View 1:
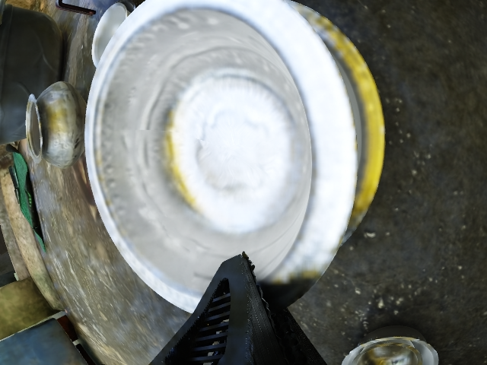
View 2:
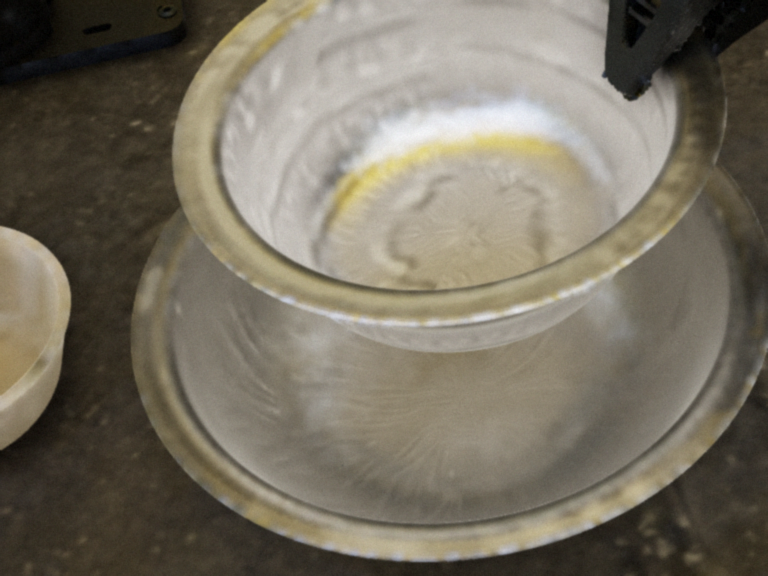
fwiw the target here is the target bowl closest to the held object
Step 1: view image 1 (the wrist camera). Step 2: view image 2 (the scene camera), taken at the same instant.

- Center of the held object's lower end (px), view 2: [464, 237]
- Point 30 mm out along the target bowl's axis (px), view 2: [432, 221]
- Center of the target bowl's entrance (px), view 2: [442, 280]
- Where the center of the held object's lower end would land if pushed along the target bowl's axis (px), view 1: [237, 148]
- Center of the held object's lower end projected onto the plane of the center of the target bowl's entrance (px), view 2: [466, 253]
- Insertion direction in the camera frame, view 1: [0.49, -0.19, 0.85]
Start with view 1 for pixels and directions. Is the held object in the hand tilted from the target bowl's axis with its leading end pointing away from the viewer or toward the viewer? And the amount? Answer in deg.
1° toward
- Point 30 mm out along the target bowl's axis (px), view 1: [194, 141]
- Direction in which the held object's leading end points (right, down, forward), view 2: [0.15, 0.64, 0.76]
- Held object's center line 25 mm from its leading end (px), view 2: [456, 188]
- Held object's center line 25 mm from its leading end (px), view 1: [207, 151]
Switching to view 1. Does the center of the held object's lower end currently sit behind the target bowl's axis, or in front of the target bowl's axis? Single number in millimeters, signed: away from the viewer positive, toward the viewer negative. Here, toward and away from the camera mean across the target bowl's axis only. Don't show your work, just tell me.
-12.9
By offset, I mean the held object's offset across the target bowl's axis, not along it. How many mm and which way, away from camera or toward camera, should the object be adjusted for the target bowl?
12.9 mm away from the camera.
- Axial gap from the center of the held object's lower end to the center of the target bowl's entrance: 8.2 mm
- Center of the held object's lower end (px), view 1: [231, 148]
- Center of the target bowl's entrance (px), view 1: [221, 139]
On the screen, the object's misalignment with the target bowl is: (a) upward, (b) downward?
(b) downward
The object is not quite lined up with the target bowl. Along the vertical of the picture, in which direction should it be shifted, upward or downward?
Upward
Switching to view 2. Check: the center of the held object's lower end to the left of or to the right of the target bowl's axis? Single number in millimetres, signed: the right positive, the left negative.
9.9
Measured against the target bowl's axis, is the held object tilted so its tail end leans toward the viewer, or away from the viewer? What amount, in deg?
1° toward
